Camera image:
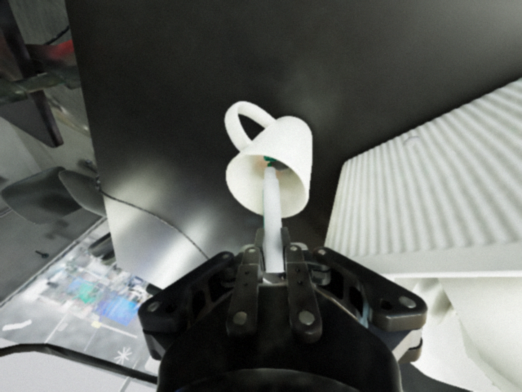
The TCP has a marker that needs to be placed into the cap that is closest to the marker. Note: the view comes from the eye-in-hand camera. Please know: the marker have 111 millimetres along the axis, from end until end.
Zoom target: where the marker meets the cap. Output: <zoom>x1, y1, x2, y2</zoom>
<zoom>210, 120, 310, 220</zoom>
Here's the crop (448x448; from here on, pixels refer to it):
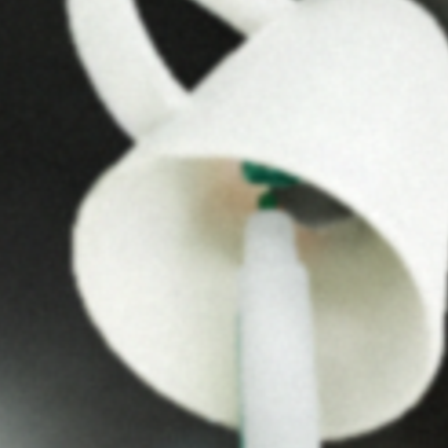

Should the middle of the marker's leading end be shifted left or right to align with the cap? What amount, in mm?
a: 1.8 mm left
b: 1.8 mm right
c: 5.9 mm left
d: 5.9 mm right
b

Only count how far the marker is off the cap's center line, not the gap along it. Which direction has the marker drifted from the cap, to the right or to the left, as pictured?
It has drifted to the left.

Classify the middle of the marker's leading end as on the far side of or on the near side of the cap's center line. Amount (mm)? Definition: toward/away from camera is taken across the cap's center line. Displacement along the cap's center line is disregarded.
Unclear from this view: probably between 3.0 mm to the near side and 11.0 mm to the far side. I'd look again from closer, or from another side.

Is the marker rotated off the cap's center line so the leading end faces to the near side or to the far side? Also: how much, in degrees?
Far side, 15°

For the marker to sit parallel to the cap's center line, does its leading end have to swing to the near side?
Yes
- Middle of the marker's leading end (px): (267, 193)
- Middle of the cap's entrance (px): (275, 178)
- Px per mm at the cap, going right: 4.1
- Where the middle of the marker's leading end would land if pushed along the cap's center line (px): (267, 182)
